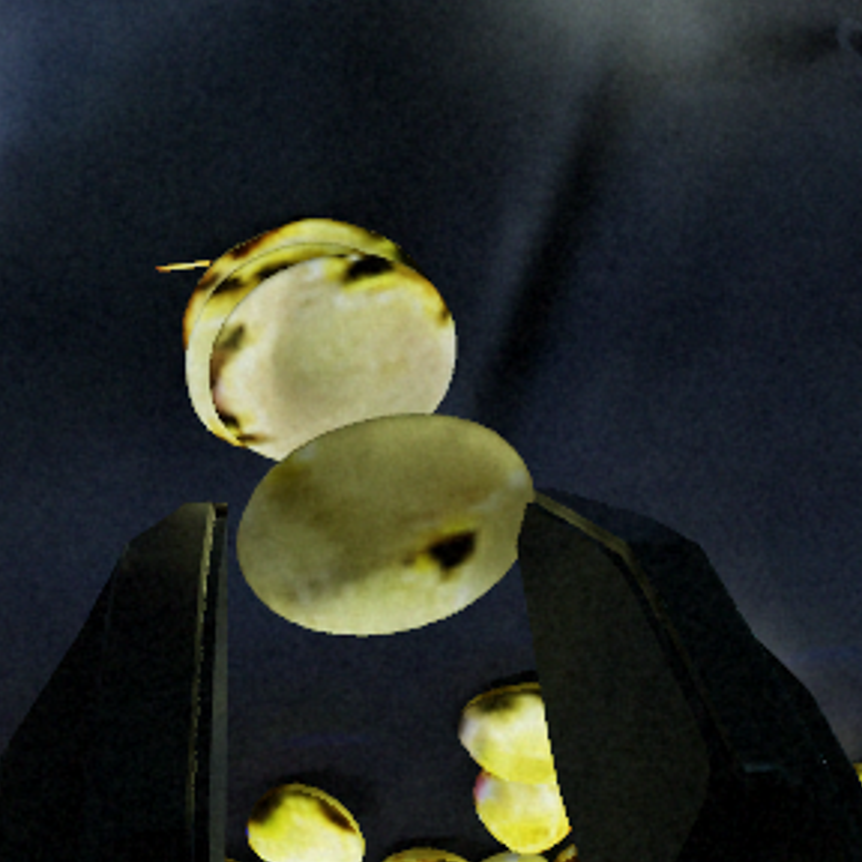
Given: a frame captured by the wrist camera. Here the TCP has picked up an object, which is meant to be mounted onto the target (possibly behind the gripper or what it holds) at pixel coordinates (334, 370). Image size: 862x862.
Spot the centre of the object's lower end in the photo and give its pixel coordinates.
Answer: [385, 521]

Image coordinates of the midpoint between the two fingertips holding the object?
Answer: [381, 511]

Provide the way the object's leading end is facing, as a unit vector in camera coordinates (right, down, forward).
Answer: [-0.10, -0.70, 0.71]

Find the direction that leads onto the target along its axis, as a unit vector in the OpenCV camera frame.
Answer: [-0.10, -0.64, 0.76]

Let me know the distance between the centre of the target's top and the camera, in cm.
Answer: 13.1 cm

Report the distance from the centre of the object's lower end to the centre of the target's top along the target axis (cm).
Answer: 3.0 cm

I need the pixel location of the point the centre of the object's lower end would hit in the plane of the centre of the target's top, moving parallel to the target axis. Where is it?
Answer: [336, 372]

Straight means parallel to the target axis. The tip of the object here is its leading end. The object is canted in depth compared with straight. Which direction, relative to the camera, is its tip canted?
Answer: Toward the camera

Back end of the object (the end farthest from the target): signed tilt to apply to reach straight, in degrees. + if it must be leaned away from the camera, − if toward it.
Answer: -4°
